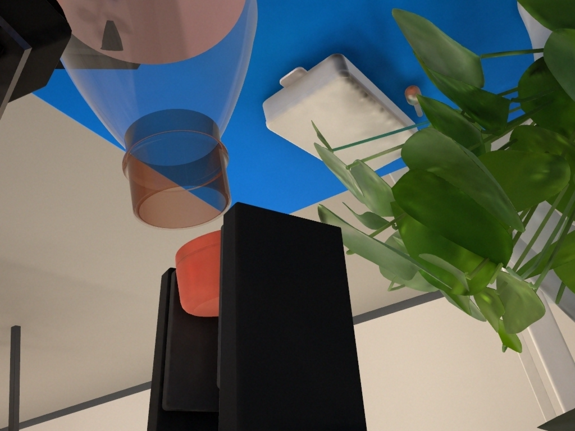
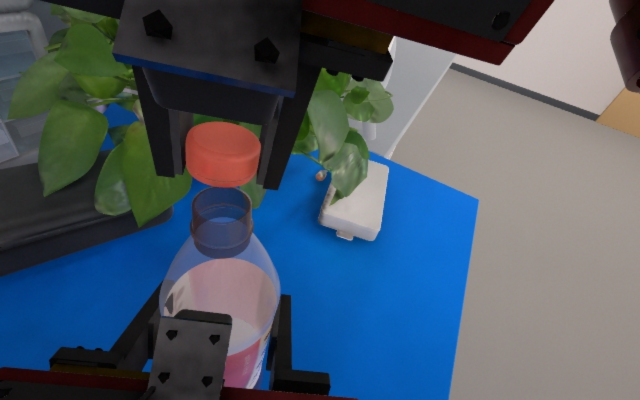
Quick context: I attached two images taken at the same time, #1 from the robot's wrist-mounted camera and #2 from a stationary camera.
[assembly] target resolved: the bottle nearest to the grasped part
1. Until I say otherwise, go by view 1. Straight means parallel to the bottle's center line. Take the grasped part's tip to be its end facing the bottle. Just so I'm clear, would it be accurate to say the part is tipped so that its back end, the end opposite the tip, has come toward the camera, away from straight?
No

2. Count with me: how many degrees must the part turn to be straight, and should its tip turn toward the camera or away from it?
4 degrees, away from the camera.

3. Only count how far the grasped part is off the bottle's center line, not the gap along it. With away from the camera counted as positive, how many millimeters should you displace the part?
-4.2 mm

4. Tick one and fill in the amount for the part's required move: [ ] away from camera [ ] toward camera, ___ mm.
Toward camera, 4.2 mm

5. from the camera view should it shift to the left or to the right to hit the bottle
to the left

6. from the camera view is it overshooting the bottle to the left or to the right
to the right
